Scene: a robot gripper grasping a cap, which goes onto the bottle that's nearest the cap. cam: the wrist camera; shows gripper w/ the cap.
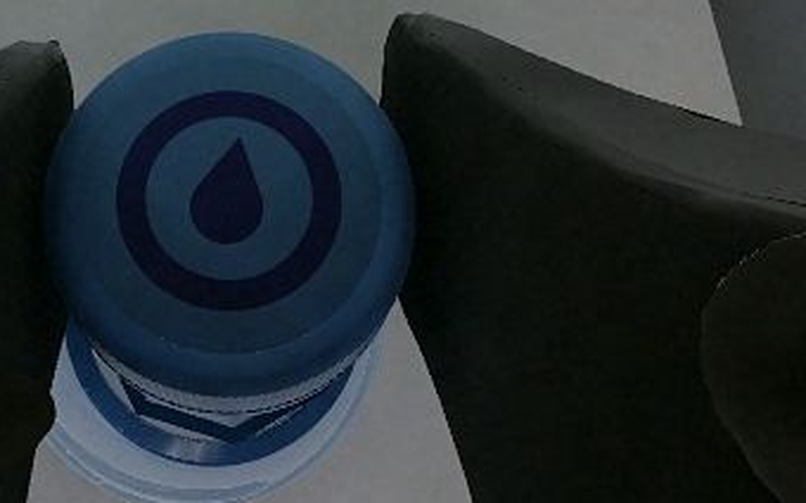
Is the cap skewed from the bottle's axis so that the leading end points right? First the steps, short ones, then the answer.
Leading end at [228, 235]
10 mm back along its center line: [228, 206]
If it were straight, that would be at [236, 228]
The difference has a component of 7.3 px left
At about 12.0 px/mm, that's 7.3 / 12.0 = 0.6 mm
Its back end leans asin(0.6 / 10) = 3° that way, so its leading end points right
Final answer: yes
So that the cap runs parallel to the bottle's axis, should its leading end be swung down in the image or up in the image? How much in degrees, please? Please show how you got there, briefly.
Leading end at [228, 235]
10 mm back along its center line: [228, 206]
If it were straight, that would be at [236, 228]
The difference has a component of 22.2 px up in the image
At about 12.21 px/mm, that's 22.2 / 12.21 = 1.8 mm
Its back end leans asin(1.8 / 10) = 10° that way, so its leading end points down in the image
Final answer: up, 10 degrees
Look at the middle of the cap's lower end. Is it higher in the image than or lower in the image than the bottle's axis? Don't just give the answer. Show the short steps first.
Leading end at [228, 235], bottle at [220, 304]
Gap along the axis ≈ 6.5 mm
Pushed straight on, it lands at [224, 239]
Its miss has a component of 64.4 px up in the image
Scale that way ≈ 10.49 px/mm
Offset = 64.4 / 10.49 = 6.1 mm
Final answer: higher
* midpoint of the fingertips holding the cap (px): [224, 139]
